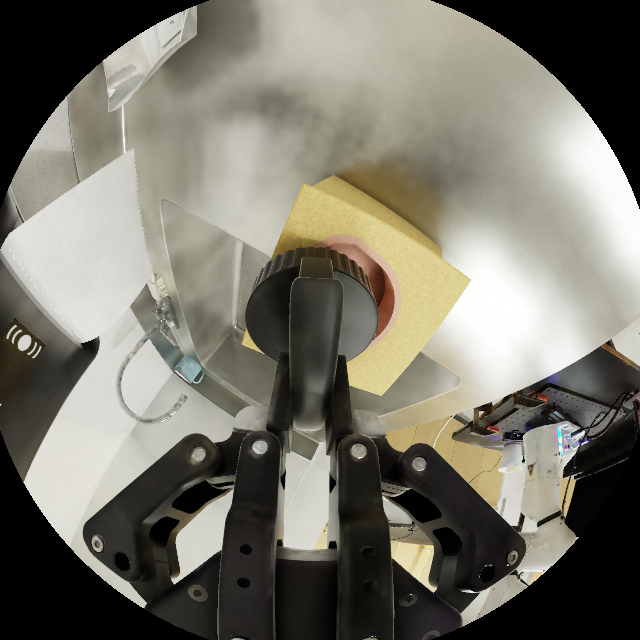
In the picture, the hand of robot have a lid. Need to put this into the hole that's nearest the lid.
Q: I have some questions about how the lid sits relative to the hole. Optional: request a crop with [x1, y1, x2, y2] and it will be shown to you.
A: [90, 130, 370, 410]
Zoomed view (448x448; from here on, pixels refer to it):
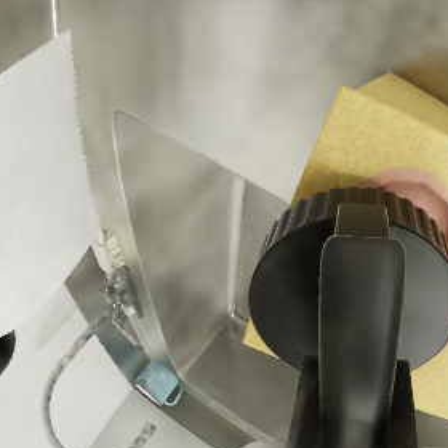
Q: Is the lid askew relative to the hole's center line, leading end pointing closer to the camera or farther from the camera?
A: Closer
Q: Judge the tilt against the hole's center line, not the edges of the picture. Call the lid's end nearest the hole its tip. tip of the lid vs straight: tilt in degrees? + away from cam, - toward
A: -9°
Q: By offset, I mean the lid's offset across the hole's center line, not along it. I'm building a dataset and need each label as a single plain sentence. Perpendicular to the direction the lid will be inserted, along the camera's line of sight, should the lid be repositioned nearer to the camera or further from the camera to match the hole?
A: It should be repositioned further from the camera.
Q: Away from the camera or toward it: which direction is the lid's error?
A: Toward the camera.
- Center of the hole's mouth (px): [397, 281]
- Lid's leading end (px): [355, 276]
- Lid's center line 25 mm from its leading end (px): [354, 323]
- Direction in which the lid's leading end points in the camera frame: [-0.01, -0.63, 0.77]
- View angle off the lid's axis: 35°
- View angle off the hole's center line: 27°
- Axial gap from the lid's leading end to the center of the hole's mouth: 6.9 mm
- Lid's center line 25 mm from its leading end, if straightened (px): [349, 312]
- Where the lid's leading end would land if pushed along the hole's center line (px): [356, 268]
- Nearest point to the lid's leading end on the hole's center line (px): [398, 290]
